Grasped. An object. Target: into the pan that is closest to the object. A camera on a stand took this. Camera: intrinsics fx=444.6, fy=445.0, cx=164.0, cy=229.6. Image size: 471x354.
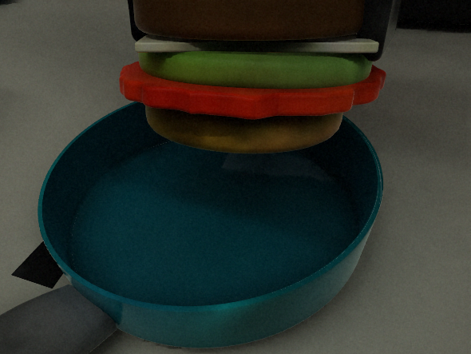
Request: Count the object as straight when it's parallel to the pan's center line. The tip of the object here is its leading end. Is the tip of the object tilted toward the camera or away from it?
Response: toward

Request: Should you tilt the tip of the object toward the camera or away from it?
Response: away

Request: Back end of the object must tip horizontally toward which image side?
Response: Left

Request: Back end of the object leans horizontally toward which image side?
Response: Right

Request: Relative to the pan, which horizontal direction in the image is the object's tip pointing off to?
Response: Left

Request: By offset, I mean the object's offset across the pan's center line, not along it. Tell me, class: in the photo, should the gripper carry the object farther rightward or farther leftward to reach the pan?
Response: It should carry it farther leftward.

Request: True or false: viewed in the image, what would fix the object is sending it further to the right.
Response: False

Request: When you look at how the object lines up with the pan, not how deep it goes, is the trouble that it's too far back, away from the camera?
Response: Yes

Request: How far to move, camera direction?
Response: 6.7 mm toward the camera.

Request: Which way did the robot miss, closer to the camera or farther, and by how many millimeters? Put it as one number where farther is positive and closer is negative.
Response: +6.7 mm
